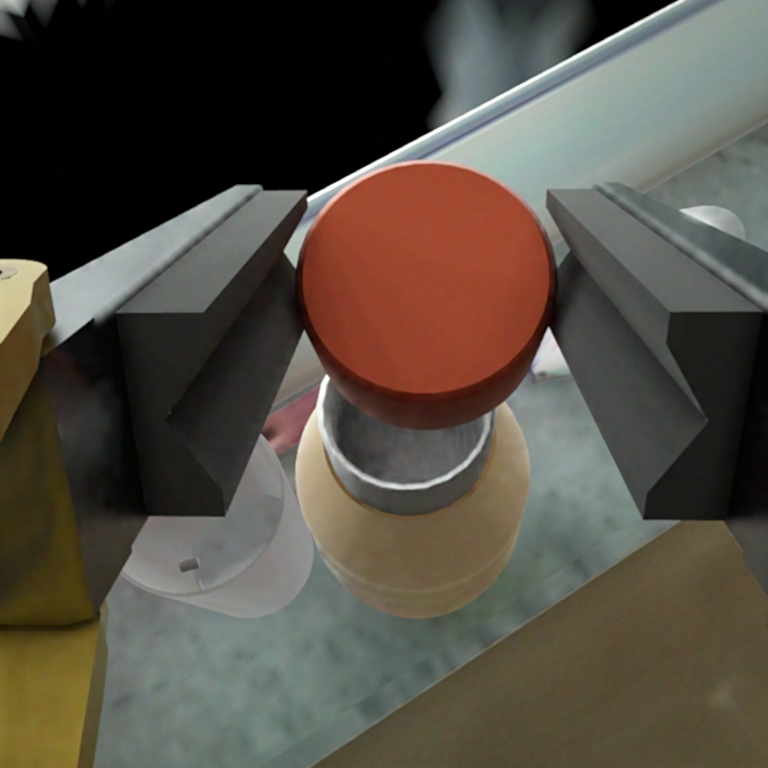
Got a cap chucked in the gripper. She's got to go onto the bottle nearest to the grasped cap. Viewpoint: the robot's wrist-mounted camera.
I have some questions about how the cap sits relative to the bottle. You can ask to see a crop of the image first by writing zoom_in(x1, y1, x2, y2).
zoom_in(150, 180, 580, 610)
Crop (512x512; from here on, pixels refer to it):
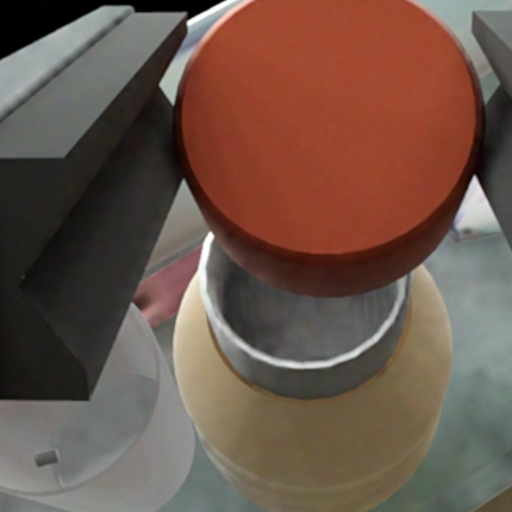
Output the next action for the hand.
Tilt the cap's back end 8.0° farther from the camera, pivoting on its leading end. Move the cap 4 mm left and 7 mm closer to the camera. Then guide it straight on.
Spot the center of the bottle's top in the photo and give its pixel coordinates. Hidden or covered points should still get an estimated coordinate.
(305, 269)
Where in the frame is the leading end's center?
(328, 164)
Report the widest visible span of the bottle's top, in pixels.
215 px
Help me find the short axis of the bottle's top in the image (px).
199 px
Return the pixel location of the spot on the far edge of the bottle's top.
(302, 173)
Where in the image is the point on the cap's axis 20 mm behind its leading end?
(327, 111)
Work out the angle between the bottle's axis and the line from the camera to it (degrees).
20.9°
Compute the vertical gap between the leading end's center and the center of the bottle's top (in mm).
23 mm
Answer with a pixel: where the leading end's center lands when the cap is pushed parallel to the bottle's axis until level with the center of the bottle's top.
(328, 227)
